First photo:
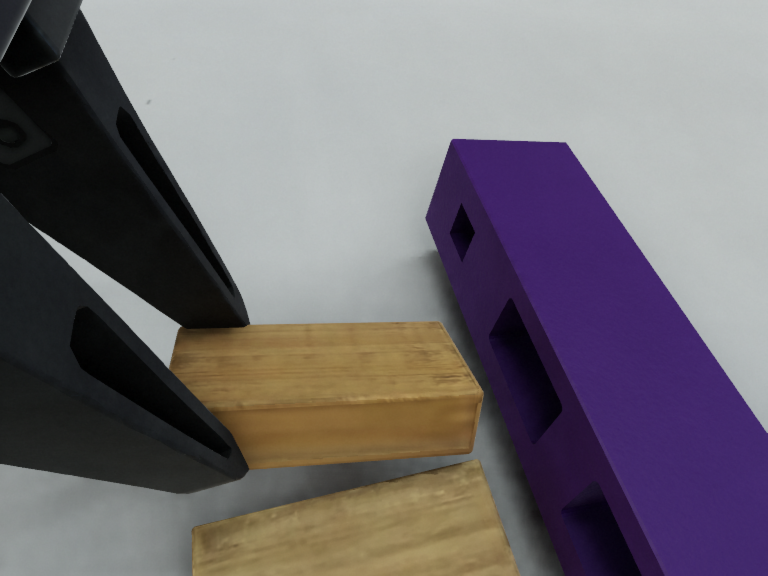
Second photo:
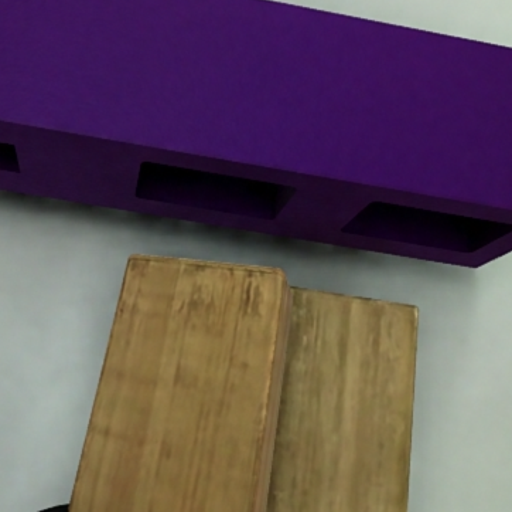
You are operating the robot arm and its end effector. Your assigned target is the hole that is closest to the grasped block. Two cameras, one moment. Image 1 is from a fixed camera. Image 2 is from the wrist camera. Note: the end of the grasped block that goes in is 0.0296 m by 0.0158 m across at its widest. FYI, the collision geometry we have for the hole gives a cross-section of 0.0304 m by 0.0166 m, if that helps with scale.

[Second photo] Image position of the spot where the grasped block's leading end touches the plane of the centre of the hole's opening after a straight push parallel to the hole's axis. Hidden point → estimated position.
[219, 194]
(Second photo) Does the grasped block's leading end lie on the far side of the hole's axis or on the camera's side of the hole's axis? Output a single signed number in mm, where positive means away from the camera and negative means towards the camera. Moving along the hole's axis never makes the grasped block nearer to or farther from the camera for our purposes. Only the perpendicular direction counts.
+0.5
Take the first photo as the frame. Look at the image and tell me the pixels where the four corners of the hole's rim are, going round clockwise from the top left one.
[510, 295], [564, 409], [532, 446], [487, 337]
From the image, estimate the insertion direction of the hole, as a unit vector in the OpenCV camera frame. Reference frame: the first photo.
[0.96, -0.05, 0.29]
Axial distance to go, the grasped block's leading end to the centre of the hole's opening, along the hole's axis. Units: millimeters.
16.7 mm
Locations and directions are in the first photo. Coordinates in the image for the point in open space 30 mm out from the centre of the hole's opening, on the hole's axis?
[398, 381]
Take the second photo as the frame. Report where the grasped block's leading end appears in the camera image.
[212, 273]
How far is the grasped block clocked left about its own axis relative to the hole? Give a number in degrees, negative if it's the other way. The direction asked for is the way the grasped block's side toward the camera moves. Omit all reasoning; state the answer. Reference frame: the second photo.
+24
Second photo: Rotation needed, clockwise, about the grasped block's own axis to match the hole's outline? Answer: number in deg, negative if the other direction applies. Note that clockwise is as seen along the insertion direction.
+24
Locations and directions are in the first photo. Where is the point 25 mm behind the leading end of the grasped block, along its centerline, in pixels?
[344, 387]
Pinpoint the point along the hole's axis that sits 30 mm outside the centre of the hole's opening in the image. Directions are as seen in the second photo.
[197, 341]
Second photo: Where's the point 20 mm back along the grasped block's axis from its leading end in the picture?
[193, 378]
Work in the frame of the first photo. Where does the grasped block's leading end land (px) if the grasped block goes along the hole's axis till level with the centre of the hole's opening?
[523, 375]
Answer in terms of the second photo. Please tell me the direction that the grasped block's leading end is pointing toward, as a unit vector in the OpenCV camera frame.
[0.20, -0.91, 0.35]
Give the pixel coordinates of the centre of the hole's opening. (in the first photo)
[521, 369]
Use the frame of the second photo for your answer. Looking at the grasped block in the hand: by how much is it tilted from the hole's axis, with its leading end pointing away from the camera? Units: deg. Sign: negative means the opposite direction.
-1
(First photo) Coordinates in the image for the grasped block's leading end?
[456, 382]
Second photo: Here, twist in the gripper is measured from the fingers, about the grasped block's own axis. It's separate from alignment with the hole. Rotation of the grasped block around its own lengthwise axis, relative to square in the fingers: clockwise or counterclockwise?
Counterclockwise
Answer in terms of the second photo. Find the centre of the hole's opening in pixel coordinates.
[212, 192]
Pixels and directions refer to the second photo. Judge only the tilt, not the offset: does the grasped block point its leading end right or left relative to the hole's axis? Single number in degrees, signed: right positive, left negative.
+5
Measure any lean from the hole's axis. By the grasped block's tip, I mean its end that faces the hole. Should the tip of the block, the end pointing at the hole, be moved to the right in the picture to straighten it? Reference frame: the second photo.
No
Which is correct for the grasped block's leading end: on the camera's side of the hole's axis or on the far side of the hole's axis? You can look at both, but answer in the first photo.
Camera's side
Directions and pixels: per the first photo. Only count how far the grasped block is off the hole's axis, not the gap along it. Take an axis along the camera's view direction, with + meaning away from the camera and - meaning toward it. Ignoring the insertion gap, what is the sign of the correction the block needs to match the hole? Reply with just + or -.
+
